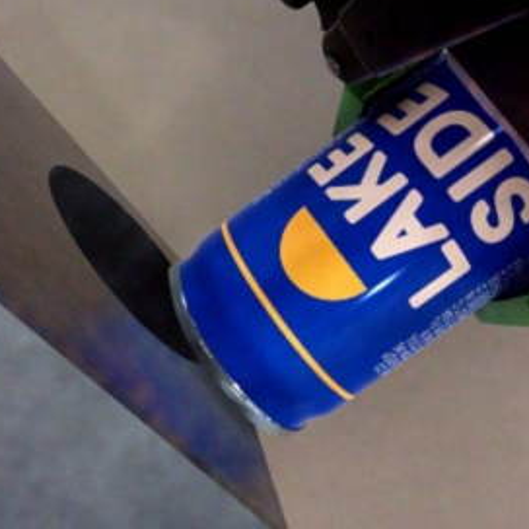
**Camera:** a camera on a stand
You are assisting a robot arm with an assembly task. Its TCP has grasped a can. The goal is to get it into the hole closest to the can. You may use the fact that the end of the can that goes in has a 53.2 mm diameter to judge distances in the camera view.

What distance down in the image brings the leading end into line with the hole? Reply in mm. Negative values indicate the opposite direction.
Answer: -29.5
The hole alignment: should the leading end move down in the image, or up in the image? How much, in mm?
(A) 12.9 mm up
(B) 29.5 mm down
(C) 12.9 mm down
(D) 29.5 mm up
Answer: D
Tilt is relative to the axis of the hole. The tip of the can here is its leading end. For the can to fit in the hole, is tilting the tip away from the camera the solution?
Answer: No
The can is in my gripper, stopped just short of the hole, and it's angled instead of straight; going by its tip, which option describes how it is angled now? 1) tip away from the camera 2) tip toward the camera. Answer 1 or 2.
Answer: 1
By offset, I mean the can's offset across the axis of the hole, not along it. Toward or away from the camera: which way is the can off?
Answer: Away from the camera
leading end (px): (231, 349)
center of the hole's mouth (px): (141, 264)
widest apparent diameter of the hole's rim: 251 px
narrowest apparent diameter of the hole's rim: 64 px
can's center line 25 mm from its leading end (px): (309, 290)
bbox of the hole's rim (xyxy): [49, 165, 214, 365]
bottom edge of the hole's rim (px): (213, 360)
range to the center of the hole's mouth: 11.5 cm
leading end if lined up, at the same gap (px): (149, 258)
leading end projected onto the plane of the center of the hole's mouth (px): (223, 354)
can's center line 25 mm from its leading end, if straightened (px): (309, 290)
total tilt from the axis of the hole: 5°
